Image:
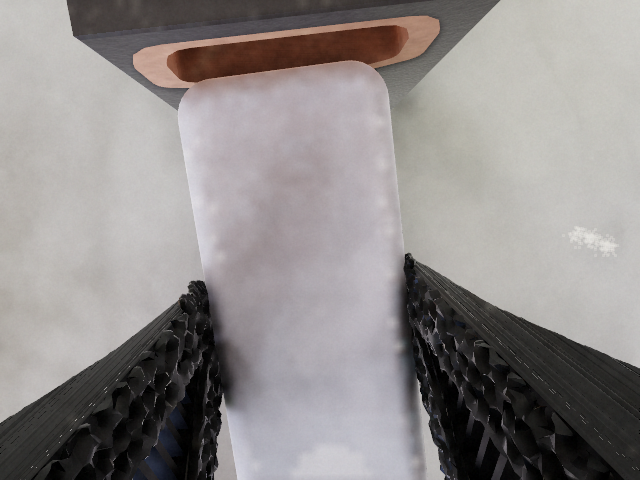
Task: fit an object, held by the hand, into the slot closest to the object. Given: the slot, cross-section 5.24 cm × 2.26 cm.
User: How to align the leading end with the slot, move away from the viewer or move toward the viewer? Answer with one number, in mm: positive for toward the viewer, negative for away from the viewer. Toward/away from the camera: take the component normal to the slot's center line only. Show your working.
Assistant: Leading end at [279, 74], slot at [289, 58]
Gap along the axis ≈ 0.9 mm
Pushed straight in, it lands at [278, 70]
Its miss has a component of 10.1 px away from the viewer
Scale that way ≈ 1.57 px/mm
Offset = 10.1 / 1.57 = 6.4 mm
Answer: 6.4
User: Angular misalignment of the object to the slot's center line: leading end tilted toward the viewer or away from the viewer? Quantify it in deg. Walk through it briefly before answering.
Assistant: If it were straight, the object would be seen about 72° from end-on
It's seen about 72° from end-on
Its back end leans 72 - 72 = 0°
Answer: 0°
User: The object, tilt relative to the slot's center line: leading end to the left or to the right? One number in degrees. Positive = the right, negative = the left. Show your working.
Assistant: Leading end at [279, 74]
50 mm back along its center line: [306, 275]
If it were straight, that would be at [306, 275]
The difference has a component of 0.5 px to the left
At about 3.9 px/mm, that's 0.5 / 3.9 = 0.1 mm
Its back end leans asin(0.1 / 50) = 0° that way
Answer: 0
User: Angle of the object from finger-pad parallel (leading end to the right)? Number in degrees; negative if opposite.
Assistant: 0
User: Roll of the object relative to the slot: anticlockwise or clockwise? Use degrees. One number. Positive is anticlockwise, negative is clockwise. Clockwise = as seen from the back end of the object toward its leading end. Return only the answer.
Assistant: 3
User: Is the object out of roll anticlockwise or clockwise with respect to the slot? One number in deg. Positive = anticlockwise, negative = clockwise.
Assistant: 3
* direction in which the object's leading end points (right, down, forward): [-0.13, -0.99, -0.12]
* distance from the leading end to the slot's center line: 7.1 mm
